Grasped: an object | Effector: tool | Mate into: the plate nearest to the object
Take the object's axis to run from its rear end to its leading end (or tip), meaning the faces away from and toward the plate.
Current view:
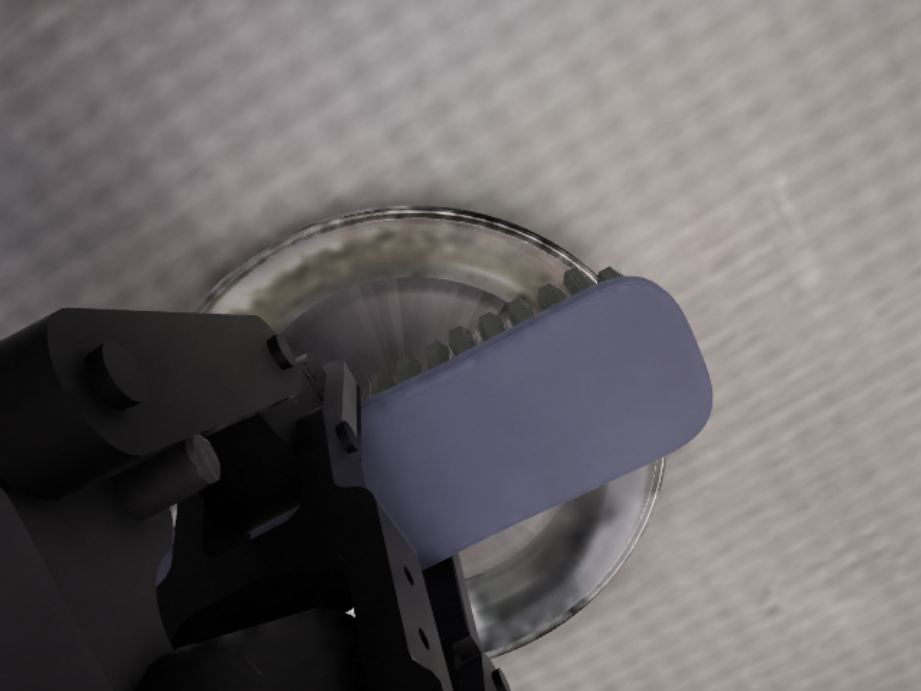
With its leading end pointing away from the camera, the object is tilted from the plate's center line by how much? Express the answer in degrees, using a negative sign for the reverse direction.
0.0

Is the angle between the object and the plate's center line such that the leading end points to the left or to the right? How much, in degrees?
Right, 0.1°

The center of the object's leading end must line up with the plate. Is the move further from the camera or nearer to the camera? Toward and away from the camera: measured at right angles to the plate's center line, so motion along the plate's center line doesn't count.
Further

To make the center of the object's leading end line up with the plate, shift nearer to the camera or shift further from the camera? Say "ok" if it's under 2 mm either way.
Further
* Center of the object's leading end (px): (460, 394)
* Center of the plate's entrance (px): (415, 465)
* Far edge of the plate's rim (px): (443, 662)
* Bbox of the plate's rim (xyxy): [159, 220, 657, 665]
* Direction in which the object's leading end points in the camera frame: [-0.09, -0.33, 0.94]
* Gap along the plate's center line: 14 mm
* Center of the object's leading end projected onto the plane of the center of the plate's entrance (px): (455, 372)
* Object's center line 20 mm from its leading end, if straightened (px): (468, 432)
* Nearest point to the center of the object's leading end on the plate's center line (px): (416, 493)
